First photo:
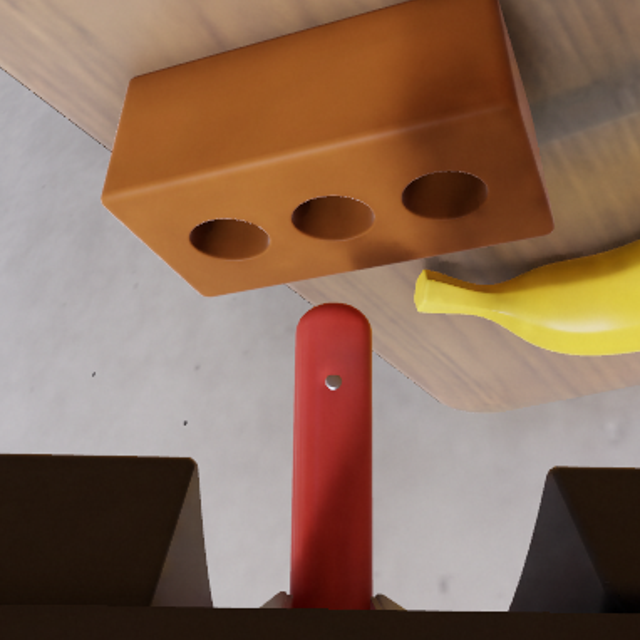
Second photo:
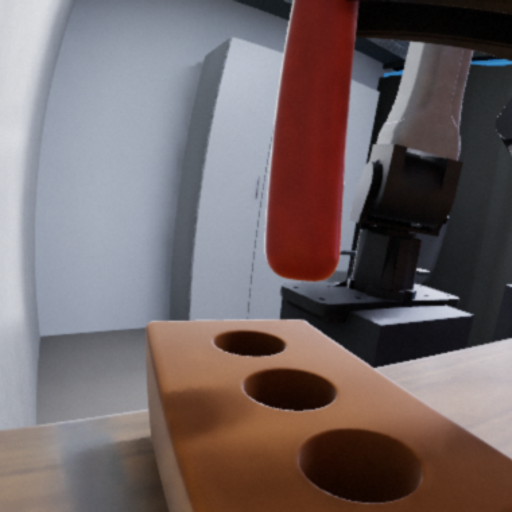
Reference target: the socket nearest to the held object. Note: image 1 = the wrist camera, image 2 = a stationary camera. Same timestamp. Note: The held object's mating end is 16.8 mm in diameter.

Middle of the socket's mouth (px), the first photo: (333, 219)
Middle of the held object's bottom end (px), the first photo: (334, 307)
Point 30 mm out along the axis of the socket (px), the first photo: (334, 337)
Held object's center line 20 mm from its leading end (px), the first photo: (333, 400)
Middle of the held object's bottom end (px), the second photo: (302, 280)
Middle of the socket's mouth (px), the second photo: (289, 387)
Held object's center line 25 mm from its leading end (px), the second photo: (314, 151)
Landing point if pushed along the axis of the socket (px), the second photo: (289, 387)
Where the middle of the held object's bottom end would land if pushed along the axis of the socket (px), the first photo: (333, 219)

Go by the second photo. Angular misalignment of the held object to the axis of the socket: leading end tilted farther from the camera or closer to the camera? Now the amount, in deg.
1° closer

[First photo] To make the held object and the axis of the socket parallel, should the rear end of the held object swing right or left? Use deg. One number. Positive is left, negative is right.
-1
